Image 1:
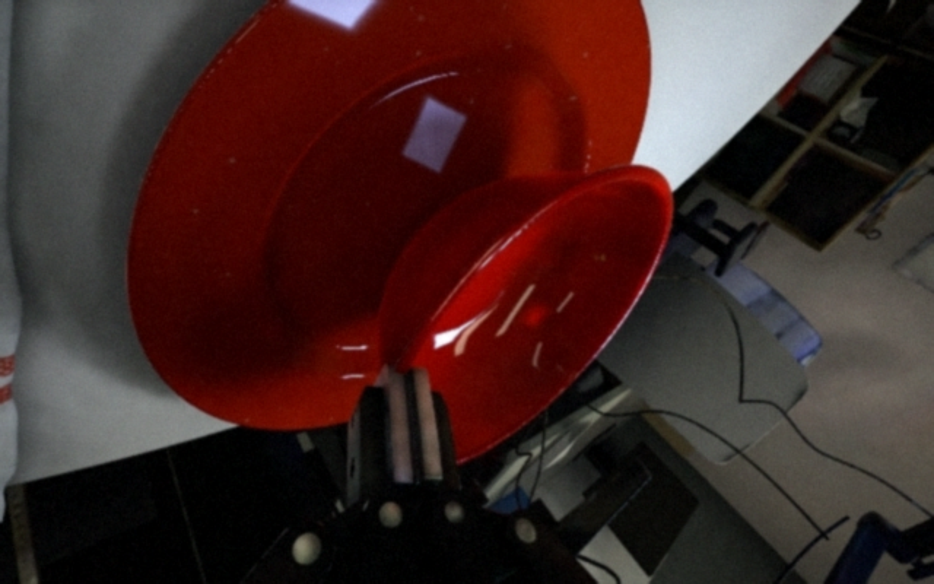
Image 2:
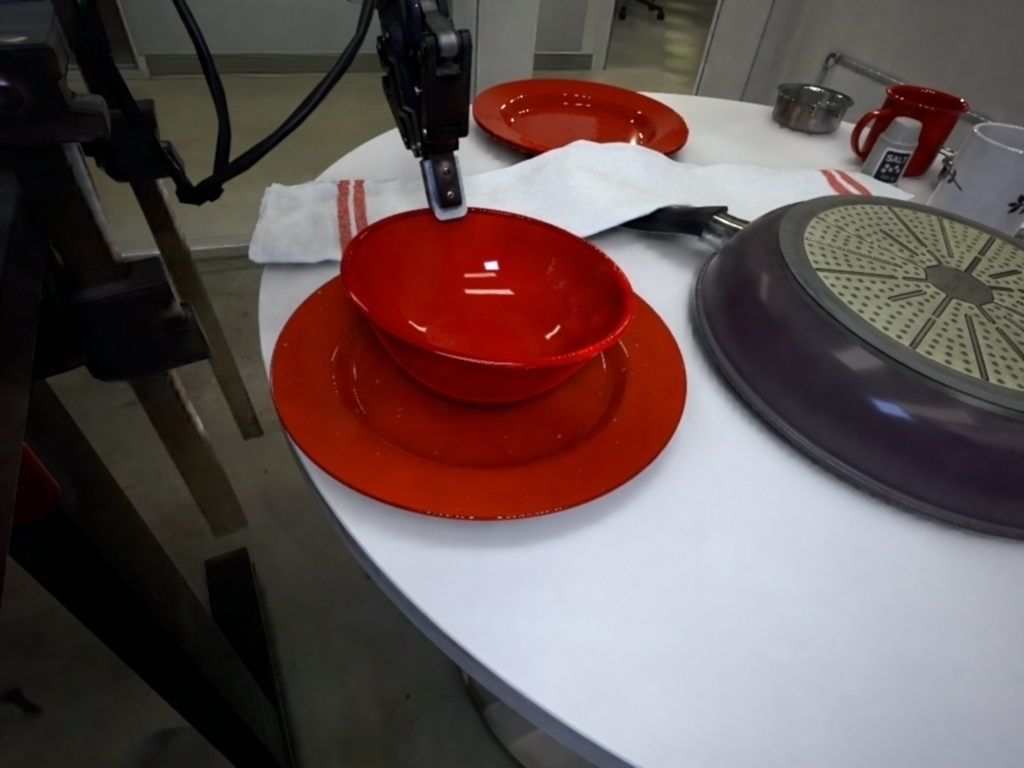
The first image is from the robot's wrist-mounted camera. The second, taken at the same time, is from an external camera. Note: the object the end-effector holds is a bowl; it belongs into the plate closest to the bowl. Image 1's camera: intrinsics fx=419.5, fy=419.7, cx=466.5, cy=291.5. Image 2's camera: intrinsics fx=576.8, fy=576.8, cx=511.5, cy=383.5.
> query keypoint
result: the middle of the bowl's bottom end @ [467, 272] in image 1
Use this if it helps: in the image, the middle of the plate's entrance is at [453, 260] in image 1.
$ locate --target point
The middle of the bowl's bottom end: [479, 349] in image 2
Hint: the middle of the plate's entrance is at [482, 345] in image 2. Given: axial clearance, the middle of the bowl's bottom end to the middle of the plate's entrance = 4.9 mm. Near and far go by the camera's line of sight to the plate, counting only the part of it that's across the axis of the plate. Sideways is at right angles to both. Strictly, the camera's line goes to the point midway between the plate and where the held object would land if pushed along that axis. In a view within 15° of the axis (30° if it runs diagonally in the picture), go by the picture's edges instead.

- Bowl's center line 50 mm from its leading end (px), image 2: [490, 280]
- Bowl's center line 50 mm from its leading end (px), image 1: [536, 335]
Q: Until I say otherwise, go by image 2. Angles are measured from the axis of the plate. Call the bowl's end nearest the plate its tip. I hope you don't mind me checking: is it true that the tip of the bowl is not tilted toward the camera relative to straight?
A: No
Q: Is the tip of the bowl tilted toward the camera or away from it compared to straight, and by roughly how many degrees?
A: Toward the camera, 3°
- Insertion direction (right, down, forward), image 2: [-0.08, 0.72, 0.69]
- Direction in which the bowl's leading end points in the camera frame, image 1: [-0.61, -0.59, 0.53]
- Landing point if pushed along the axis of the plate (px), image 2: [479, 355]
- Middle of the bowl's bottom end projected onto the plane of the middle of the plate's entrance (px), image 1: [462, 266]
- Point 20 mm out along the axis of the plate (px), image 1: [477, 286]
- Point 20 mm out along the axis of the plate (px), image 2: [483, 320]
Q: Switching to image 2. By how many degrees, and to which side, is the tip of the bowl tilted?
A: 5° to the left
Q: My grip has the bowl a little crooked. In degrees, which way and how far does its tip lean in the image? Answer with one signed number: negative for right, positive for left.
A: 5°
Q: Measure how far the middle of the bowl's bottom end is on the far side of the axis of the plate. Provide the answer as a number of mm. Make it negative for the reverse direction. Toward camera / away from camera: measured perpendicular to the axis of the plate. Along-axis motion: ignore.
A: -9.8
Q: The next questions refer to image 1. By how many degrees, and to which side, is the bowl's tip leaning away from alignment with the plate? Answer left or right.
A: 4 degrees, left
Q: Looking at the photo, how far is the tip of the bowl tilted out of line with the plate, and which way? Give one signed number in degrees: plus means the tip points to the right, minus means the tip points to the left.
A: -4°
